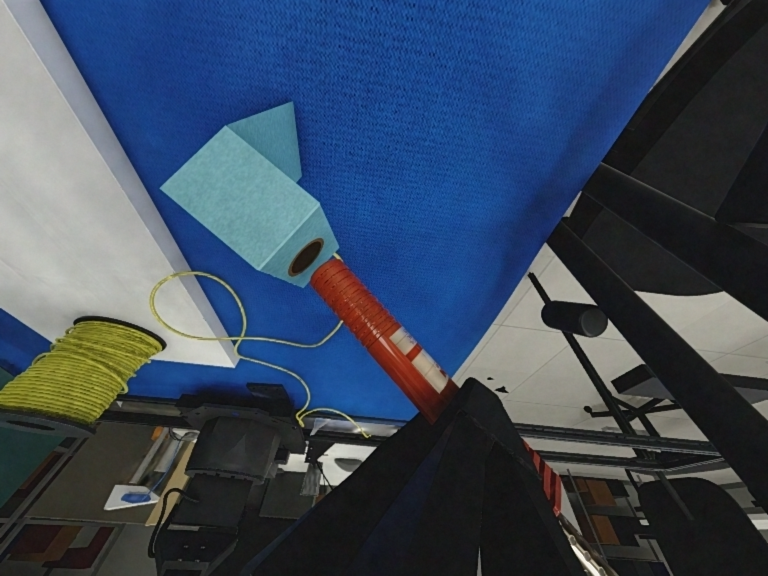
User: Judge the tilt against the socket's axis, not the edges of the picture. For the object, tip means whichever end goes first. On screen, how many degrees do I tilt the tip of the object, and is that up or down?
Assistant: 8°, down

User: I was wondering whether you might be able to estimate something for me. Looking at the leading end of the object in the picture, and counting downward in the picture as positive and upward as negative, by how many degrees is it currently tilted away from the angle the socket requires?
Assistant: -8°

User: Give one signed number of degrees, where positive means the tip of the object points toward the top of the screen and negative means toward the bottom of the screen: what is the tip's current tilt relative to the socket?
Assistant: 8

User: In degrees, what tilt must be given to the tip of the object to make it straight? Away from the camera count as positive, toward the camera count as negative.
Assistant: -8°

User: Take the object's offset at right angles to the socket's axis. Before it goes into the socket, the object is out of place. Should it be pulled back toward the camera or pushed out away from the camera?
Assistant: Pushed out

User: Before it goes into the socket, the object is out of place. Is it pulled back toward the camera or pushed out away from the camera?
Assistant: Pulled back

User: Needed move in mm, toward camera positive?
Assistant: -2 mm
